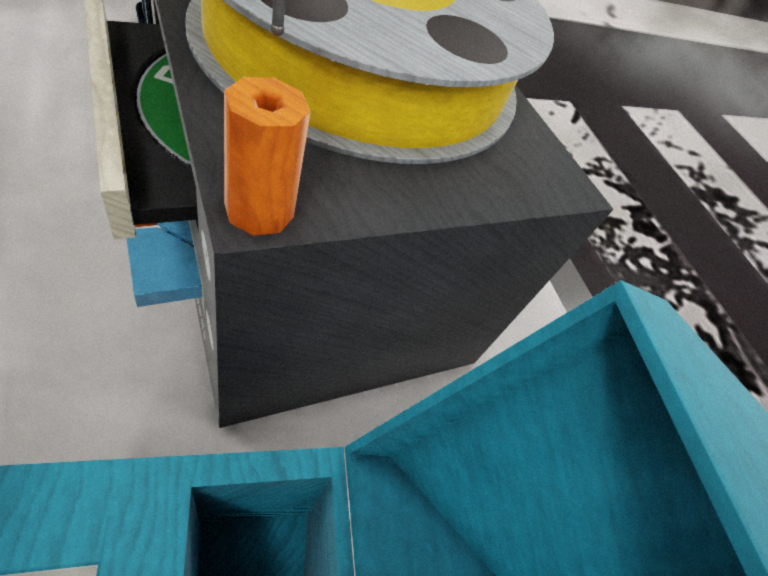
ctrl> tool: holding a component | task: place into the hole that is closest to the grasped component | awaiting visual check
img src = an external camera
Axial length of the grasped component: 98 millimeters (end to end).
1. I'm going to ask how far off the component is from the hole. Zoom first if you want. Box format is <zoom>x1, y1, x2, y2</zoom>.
<zoom>170, 0, 340, 170</zoom>
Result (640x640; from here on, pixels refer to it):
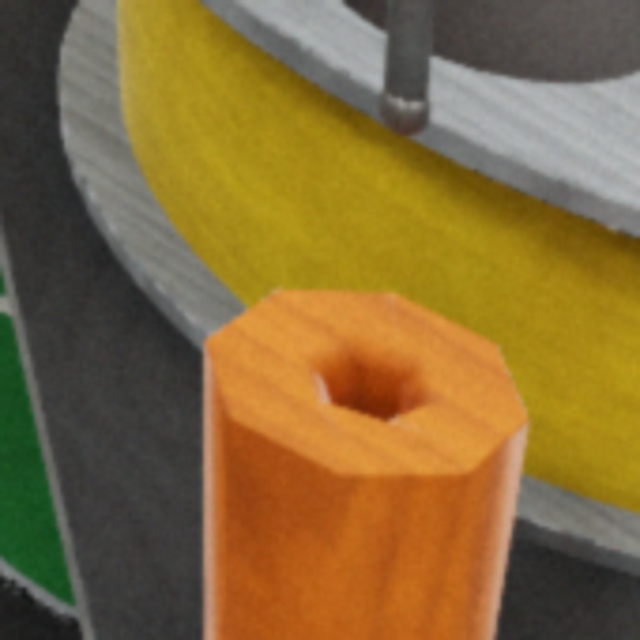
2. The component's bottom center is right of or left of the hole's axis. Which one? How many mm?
right, 0.9 mm
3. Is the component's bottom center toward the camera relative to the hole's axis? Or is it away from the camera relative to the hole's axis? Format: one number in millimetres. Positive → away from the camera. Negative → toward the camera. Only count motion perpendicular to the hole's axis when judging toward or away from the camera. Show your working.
Bottom at [403, 134], hole at [370, 378]
Gap along the axis ≈ 14.5 mm
Pushed straight in, it lands at [387, 320]
Its miss has a component of 60.1 px away from the camera
Scale that way ≈ 7.78 px/mm
Offset = 60.1 / 7.78 = 7.7 mm
=> 7.7
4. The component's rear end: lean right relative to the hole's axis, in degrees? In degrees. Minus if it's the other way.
-1
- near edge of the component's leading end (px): [402, 143]
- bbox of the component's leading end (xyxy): [377, 124, 428, 145]
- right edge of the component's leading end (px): [428, 139]
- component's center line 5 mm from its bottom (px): [407, 57]
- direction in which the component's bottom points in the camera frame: [-0.22, 0.68, 0.70]
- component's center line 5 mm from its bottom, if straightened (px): [409, 62]
